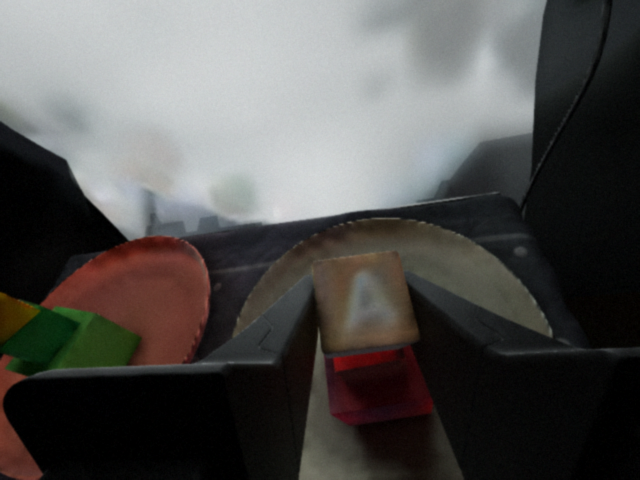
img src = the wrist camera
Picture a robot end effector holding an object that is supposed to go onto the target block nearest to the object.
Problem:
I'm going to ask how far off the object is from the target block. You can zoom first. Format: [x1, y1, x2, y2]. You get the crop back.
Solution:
[270, 250, 440, 420]
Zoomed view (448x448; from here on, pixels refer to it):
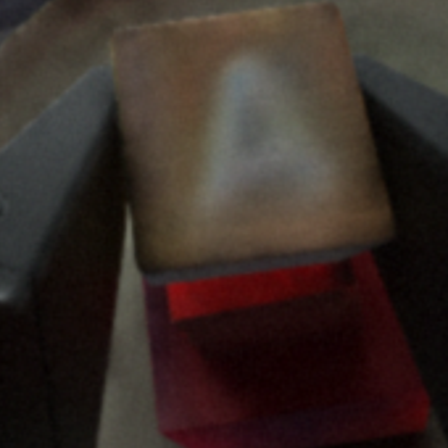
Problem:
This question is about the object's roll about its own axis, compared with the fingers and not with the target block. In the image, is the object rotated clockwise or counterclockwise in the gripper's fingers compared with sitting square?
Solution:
counterclockwise
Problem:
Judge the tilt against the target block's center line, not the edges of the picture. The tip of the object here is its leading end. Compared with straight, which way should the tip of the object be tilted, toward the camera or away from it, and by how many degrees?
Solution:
Toward the camera, 16.2°
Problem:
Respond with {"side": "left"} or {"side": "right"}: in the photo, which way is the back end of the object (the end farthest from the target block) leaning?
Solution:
{"side": "right"}
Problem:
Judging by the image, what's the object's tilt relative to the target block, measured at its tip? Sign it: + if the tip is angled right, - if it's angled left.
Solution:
-7.0°
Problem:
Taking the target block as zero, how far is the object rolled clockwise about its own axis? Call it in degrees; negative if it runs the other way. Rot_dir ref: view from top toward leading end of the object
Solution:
+1.4
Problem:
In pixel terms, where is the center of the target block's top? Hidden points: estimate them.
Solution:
(244, 211)
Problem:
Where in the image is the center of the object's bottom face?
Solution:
(229, 171)
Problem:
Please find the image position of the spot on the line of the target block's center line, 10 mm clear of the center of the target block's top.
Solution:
(235, 189)
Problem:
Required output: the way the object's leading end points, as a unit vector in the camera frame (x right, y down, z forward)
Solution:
[0.06, 0.42, 0.91]
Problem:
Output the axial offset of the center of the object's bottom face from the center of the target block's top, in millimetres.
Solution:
16.9 mm
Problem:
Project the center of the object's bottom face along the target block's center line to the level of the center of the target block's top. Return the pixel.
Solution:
(245, 211)
